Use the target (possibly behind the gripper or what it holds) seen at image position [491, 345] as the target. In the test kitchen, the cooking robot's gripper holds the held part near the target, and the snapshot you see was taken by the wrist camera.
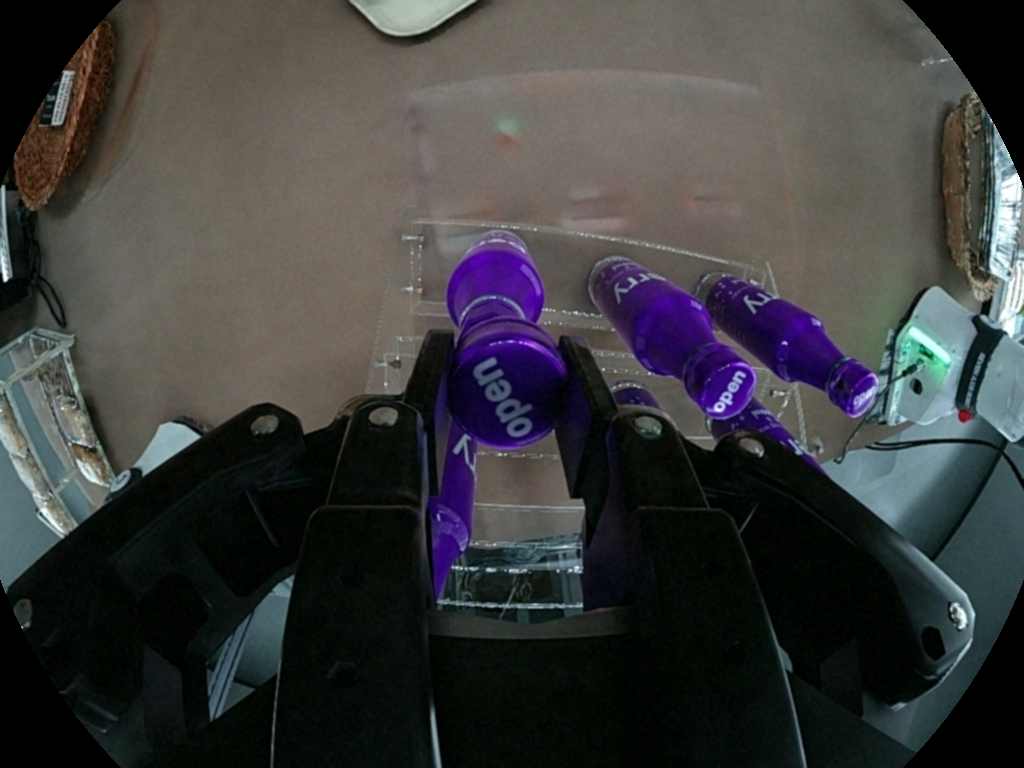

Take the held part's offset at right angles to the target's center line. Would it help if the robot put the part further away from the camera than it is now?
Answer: Yes
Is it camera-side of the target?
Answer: Yes.
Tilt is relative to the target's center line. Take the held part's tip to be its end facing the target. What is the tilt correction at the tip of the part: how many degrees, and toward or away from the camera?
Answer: 7° toward the camera
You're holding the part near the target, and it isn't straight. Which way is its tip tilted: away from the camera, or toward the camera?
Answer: away
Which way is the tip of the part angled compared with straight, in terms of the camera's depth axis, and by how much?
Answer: Away from the camera, 7°
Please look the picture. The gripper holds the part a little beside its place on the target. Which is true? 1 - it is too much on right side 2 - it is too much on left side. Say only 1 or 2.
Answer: 1
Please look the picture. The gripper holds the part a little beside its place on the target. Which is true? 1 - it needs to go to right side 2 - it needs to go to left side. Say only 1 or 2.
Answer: 2
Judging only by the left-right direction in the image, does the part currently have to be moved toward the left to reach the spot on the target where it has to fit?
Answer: Yes
